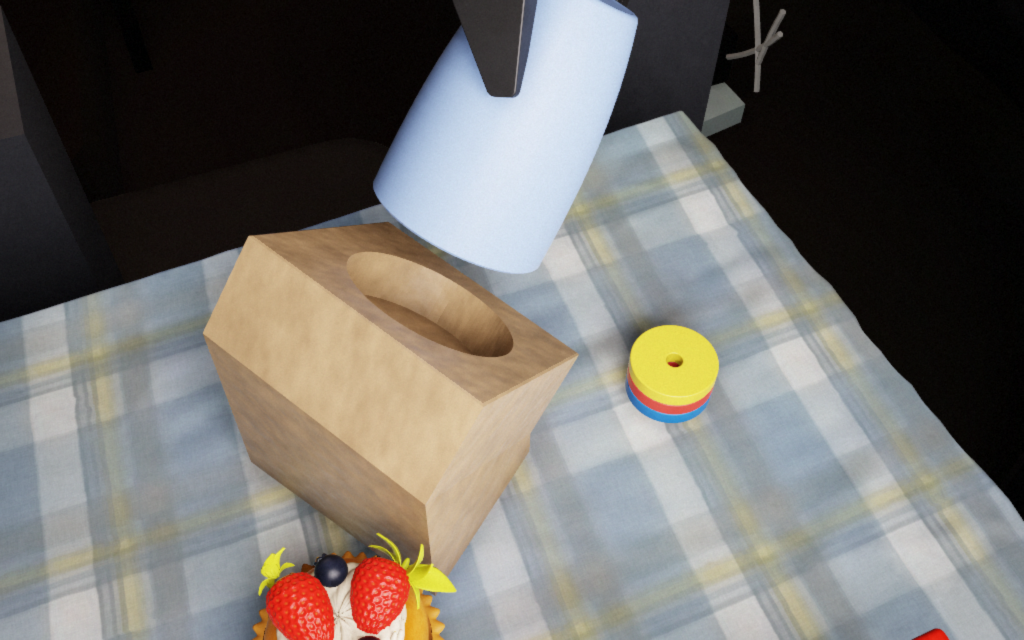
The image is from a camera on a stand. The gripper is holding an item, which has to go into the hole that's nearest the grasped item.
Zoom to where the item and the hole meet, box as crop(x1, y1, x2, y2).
crop(210, 0, 710, 500)
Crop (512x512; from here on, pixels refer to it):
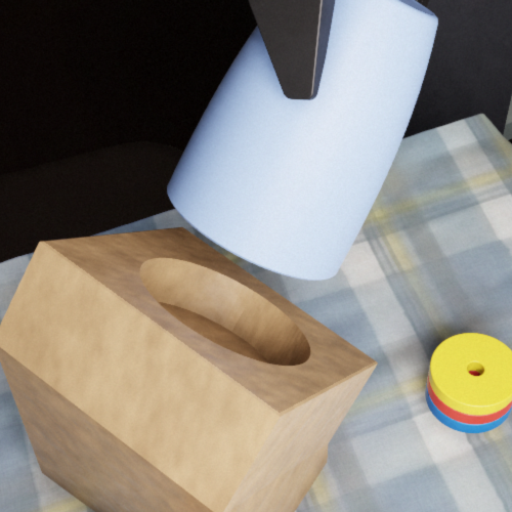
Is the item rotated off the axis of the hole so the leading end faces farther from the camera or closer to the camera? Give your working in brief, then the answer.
If it were straight, the item would be seen about 75° from end-on
It's seen about 72° from end-on
Its rear end leans 75 - 72 = 3° closer to the camera, so its leading end points farther from the camera
So: Farther
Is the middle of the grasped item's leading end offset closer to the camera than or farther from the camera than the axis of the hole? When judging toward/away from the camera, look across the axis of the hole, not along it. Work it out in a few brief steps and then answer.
Leading end at (253, 229), hole at (227, 309)
Gap along the axis ≈ 32.4 mm
Pushed straight in, it lands at (216, 295)
Its miss has a component of 7.4 px farther from the camera
Scale that way ≈ 0.81 px/mm
Offset = 7.4 / 0.81 = 9.1 mm
So: Farther
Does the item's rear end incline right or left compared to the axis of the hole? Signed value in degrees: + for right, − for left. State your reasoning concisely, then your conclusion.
Leading end at (253, 229)
50 mm back along its center line: (309, 119)
If it were straight, that would be at (312, 119)
The difference has a component of 2.3 px left
At about 2.6 px/mm, that's 2.3 / 2.6 = 0.9 mm
Its rear end leans asin(0.9 / 50) = 1° that way, so its leading end points right
So: -1
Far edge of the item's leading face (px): (266, 205)
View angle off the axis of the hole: 70°
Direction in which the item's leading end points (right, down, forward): [-0.46, 0.81, 0.37]
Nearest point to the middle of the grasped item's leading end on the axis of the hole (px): (264, 242)
